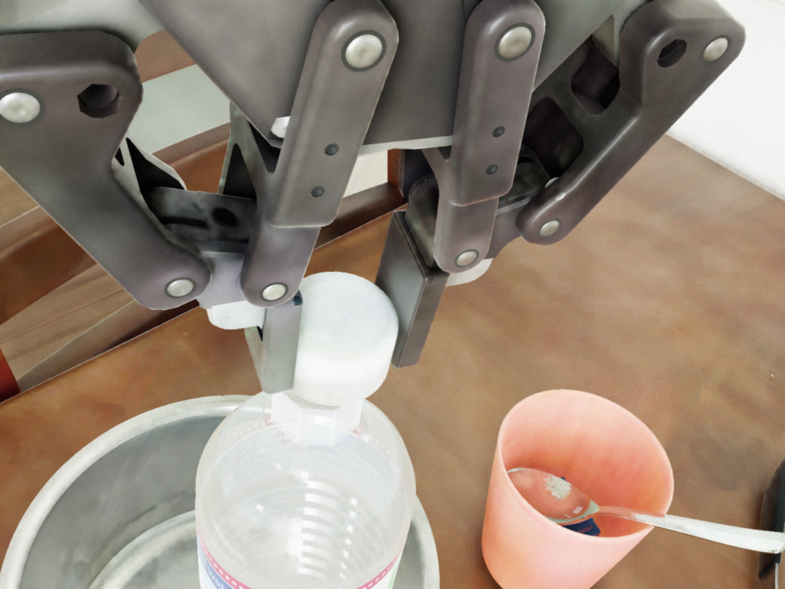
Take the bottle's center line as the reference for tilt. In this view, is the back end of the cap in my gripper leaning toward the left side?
No
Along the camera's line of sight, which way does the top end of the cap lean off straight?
Toward the camera
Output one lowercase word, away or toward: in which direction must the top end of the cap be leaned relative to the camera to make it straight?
away
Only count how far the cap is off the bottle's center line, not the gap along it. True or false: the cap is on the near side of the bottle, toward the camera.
False
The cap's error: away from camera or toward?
Away from the camera.
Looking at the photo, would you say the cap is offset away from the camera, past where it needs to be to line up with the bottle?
Yes
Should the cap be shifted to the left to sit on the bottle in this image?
Yes
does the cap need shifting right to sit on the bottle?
no
